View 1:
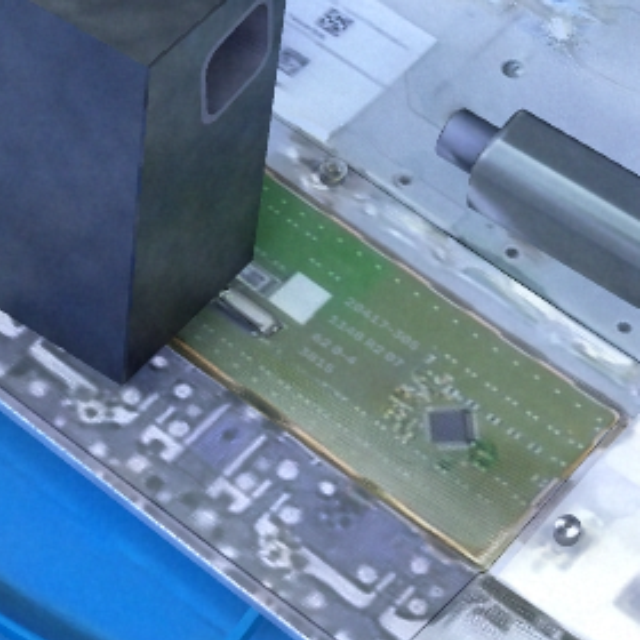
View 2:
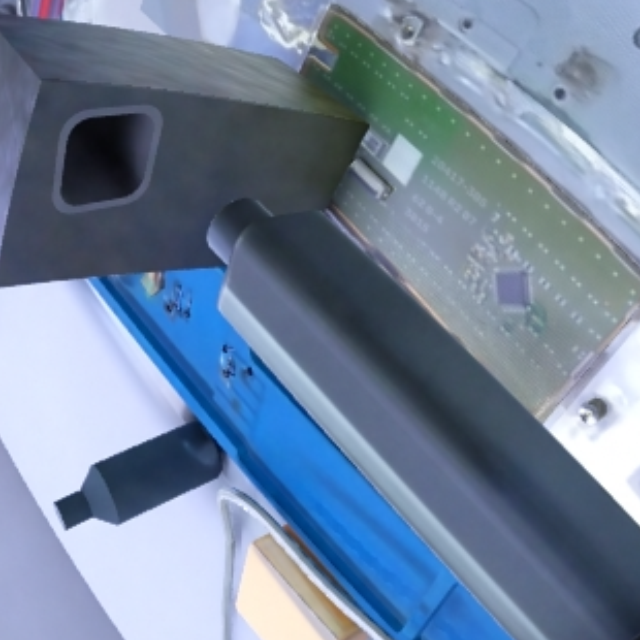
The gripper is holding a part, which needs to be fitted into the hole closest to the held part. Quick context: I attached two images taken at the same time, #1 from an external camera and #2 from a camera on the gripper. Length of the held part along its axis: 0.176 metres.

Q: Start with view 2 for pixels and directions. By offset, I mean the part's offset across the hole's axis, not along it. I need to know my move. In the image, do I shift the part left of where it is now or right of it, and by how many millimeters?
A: Left of it, 8 mm
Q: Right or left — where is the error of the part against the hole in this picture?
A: Right
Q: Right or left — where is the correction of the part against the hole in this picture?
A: Left
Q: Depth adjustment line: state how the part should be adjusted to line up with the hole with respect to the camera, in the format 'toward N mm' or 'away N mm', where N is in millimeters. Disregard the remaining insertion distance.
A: away 6 mm
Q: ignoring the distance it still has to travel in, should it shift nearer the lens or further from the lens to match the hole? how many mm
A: further from the lens, 6 mm
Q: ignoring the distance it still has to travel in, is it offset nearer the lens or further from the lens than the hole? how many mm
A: nearer the lens, 6 mm
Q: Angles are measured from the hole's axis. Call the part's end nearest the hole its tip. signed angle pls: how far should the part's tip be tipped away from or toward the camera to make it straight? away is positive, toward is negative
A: +2°
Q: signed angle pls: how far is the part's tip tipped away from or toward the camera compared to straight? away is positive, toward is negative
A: -2°
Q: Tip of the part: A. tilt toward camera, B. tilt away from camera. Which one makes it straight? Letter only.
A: B
